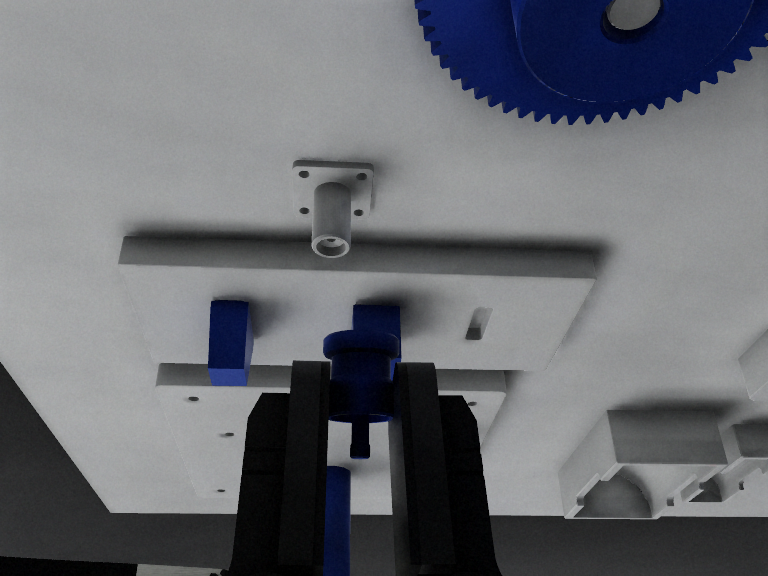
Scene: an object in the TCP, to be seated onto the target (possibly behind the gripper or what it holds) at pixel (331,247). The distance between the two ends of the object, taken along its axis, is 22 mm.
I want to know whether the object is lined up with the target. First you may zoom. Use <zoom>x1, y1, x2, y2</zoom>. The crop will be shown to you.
<zoom>170, 160, 540, 530</zoom>
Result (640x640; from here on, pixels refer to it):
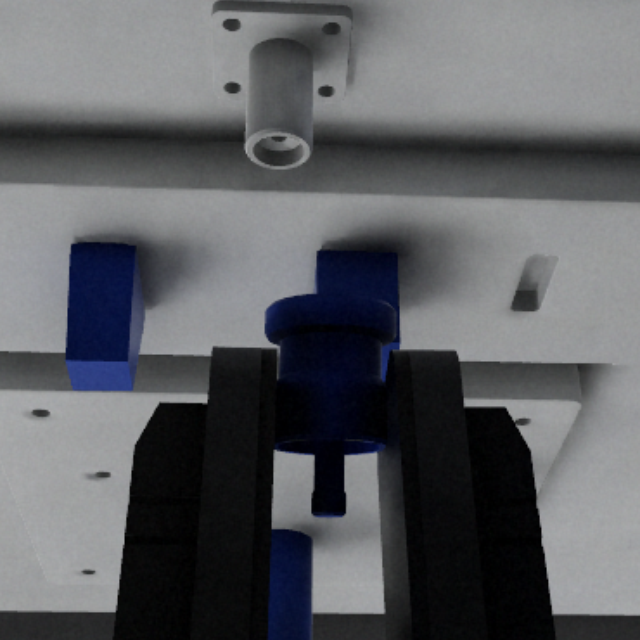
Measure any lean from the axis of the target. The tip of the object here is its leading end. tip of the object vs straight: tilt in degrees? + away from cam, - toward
-15.2°
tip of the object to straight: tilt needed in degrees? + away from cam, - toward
+15.2°
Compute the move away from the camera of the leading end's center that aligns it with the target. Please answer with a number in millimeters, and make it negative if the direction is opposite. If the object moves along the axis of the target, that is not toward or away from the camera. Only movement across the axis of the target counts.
3.3
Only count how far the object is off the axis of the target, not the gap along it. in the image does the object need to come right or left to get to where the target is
left
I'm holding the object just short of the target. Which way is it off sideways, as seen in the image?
Right.
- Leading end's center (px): (330, 309)
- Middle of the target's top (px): (278, 151)
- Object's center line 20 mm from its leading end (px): (328, 492)
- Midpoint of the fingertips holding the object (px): (330, 451)
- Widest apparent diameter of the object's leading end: 131 px
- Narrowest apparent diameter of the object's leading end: 32 px
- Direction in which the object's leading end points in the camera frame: [0.00, -0.95, 0.31]
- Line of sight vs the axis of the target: 53.7°
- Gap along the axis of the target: 24.0 mm
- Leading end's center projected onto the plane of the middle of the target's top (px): (330, 135)
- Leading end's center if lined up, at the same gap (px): (274, 323)
